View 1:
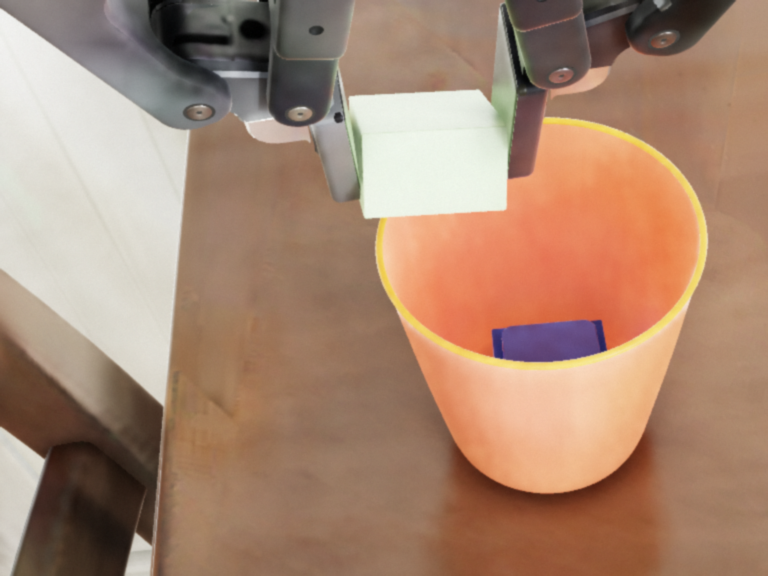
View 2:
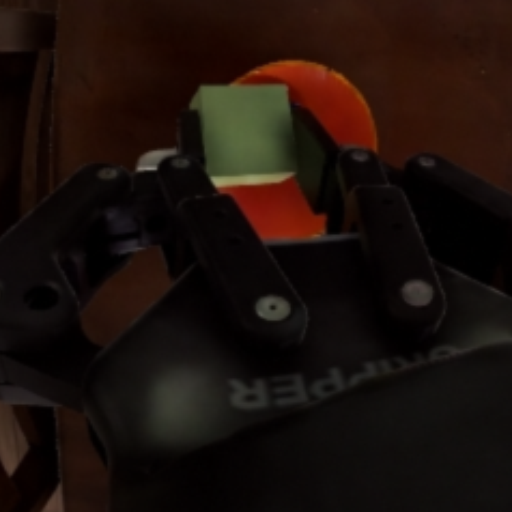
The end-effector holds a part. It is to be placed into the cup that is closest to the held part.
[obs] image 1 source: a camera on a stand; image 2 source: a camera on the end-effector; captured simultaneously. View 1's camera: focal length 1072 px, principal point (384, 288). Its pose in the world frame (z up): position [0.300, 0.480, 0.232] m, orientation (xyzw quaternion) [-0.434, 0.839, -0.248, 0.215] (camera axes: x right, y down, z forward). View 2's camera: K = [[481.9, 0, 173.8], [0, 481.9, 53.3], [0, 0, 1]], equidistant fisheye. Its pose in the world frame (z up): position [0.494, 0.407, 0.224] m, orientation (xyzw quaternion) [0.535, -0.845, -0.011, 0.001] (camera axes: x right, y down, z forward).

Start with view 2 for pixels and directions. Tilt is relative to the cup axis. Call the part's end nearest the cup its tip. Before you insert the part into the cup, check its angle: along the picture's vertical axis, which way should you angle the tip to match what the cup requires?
Up
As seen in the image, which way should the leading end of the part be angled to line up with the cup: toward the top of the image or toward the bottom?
top
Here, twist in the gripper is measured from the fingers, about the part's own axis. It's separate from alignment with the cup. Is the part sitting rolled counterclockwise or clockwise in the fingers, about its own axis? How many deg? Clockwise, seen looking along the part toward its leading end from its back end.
Counterclockwise, 3.6°
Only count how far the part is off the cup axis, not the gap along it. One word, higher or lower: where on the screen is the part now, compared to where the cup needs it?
higher
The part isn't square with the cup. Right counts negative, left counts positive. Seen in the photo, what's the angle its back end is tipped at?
-9.5°
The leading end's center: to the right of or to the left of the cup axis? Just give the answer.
Left
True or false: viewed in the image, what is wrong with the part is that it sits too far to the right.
False
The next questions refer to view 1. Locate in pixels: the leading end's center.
(425, 190)
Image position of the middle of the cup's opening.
(537, 231)
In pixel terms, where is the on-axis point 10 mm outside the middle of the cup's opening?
(535, 203)
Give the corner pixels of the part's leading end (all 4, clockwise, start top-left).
(351, 172), (478, 165), (506, 210), (364, 219)
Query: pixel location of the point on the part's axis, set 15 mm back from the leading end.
(424, 127)
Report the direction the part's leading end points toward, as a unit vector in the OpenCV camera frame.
[0.02, 0.91, 0.42]
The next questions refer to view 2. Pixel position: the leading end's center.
(234, 143)
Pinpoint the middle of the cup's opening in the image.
(290, 155)
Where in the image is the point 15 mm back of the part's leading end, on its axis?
(246, 132)
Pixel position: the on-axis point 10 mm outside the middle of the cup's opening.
(295, 161)
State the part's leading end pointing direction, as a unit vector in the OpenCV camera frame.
[-0.16, 0.43, 0.89]
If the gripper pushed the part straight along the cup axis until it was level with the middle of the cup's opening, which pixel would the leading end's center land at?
(231, 137)
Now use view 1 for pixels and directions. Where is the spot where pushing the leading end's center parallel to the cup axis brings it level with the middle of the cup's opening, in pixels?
(431, 225)
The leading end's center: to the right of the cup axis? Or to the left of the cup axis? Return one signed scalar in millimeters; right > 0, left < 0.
-24.8
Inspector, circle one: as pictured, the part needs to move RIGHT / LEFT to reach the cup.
Right
